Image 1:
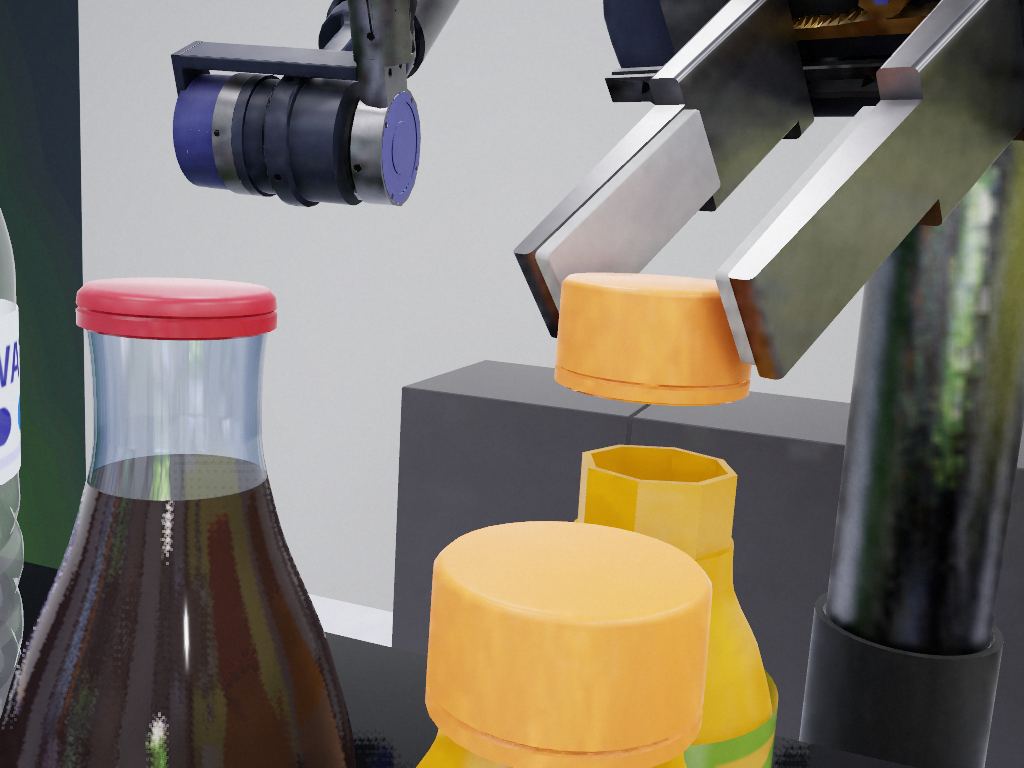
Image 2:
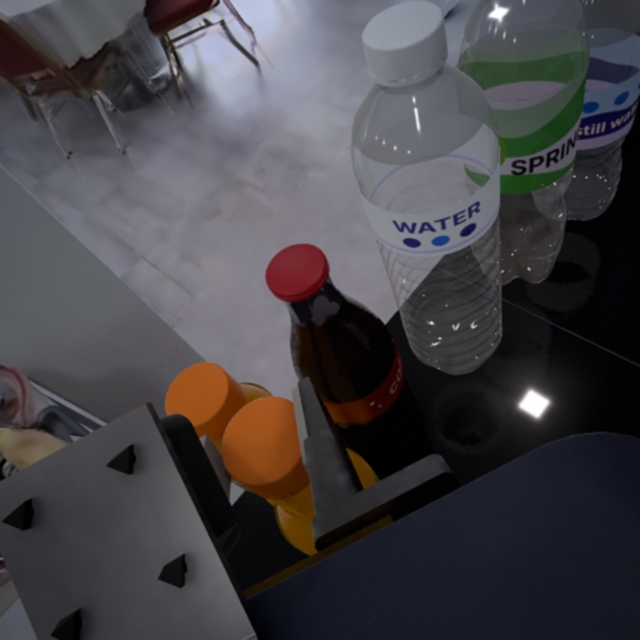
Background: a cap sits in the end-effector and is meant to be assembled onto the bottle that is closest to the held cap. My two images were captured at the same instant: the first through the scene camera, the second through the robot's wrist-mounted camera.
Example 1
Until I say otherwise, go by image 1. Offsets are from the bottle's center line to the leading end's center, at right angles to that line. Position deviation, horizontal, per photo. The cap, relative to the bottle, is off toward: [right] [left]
Left
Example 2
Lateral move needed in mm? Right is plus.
2.3 mm
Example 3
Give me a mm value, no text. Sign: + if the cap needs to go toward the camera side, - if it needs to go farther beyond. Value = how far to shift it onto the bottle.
-2.1
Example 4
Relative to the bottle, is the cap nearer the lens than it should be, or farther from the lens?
Nearer
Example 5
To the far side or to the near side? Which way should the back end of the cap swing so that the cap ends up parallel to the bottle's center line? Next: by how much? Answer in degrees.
0°
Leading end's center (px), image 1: (650, 386)
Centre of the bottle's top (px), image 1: (657, 463)
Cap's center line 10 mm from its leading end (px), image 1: (655, 327)
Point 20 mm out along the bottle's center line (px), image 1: (667, 348)
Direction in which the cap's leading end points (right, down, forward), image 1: [-0.06, 0.98, 0.18]
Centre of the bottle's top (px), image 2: (295, 473)
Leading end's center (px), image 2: (281, 454)
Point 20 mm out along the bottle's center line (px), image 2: (276, 457)
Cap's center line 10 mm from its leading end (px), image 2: (271, 445)
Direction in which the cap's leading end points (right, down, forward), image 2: [0.30, 0.52, 0.80]
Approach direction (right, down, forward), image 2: [0.30, 0.52, 0.80]
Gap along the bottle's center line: 13.6 mm
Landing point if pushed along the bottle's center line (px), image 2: (294, 465)
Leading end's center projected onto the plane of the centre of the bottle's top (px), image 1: (643, 465)
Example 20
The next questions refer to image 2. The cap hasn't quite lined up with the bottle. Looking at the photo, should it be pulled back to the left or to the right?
It should be pulled back to the right.
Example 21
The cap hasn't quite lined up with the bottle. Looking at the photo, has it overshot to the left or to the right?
It has overshot to the left.
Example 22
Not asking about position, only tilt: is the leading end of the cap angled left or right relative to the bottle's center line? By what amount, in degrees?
0°
